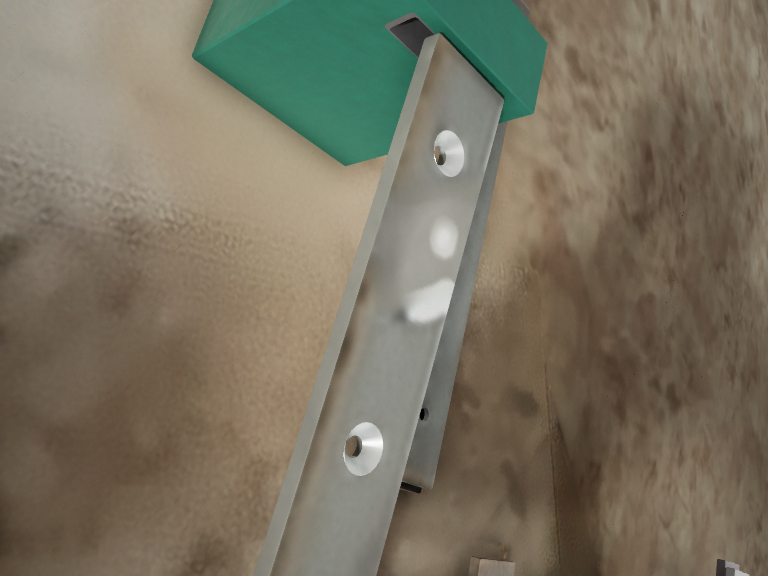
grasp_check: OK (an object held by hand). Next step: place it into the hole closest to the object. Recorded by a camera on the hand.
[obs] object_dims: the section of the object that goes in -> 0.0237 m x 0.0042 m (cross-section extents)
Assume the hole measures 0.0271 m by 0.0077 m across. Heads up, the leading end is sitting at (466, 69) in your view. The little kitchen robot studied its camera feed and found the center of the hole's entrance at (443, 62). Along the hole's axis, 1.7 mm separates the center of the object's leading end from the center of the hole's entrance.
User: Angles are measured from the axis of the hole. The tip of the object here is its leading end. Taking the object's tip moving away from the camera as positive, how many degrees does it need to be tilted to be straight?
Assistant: 2°
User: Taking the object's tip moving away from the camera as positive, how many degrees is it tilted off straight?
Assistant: -2°
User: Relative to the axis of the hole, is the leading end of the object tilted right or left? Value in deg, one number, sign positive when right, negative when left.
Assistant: 3
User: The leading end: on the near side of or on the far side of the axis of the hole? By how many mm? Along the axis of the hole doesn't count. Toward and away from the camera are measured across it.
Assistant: 1.9 mm to the near side
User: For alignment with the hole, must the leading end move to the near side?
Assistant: no
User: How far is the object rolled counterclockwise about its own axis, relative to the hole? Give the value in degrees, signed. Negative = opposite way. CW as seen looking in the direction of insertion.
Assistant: 0
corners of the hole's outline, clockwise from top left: (388, 28), (415, 16), (493, 94), (466, 102)
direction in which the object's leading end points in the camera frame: [0.28, -0.92, 0.28]
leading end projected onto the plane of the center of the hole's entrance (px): (468, 62)
